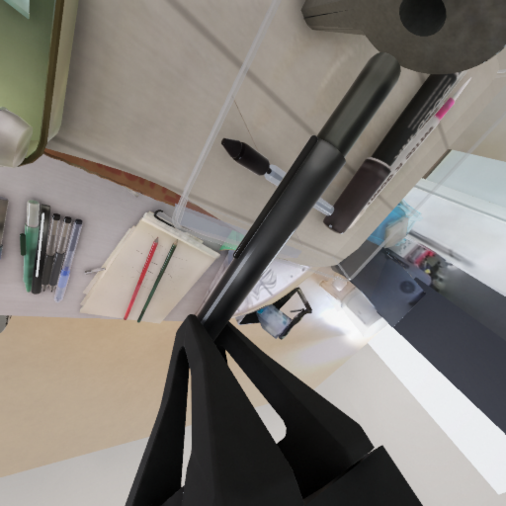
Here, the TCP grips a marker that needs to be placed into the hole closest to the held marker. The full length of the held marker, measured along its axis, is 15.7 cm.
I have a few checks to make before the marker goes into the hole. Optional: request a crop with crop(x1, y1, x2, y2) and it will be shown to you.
crop(236, 0, 506, 270)
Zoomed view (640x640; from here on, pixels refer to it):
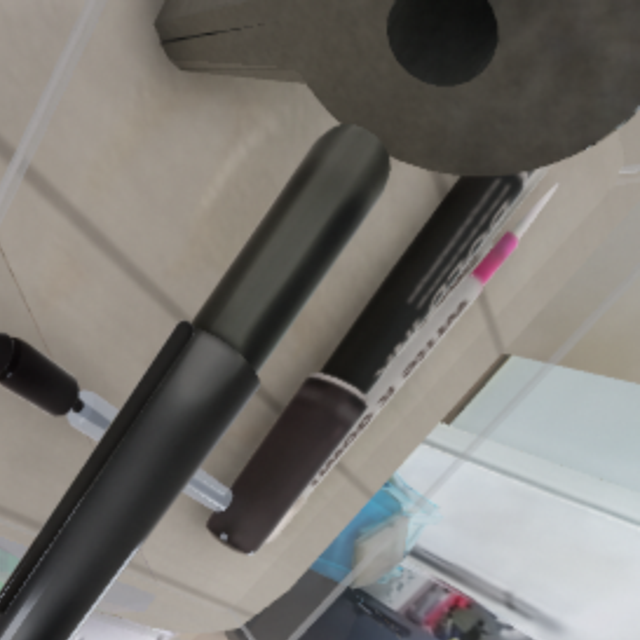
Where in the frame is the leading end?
(358, 152)
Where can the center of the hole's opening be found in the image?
(439, 36)
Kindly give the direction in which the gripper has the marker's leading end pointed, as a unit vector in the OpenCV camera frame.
[0.54, -0.79, -0.29]
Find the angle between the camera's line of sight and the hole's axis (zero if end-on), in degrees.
57°
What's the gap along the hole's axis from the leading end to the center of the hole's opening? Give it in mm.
9.6 mm
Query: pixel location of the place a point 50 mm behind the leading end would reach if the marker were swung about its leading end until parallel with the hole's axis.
(151, 457)
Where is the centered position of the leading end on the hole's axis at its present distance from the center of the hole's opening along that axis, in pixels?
(380, 122)
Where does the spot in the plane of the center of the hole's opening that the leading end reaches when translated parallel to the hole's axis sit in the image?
(411, 75)
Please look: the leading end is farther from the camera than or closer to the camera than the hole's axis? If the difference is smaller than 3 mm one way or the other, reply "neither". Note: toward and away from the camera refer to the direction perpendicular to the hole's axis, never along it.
farther
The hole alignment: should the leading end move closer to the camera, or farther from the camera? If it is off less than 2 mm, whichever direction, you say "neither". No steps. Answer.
closer
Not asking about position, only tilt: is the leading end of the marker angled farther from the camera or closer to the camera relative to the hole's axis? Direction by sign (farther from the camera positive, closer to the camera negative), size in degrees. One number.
5
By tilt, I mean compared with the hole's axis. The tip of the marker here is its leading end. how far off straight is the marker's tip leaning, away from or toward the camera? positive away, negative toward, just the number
+5°
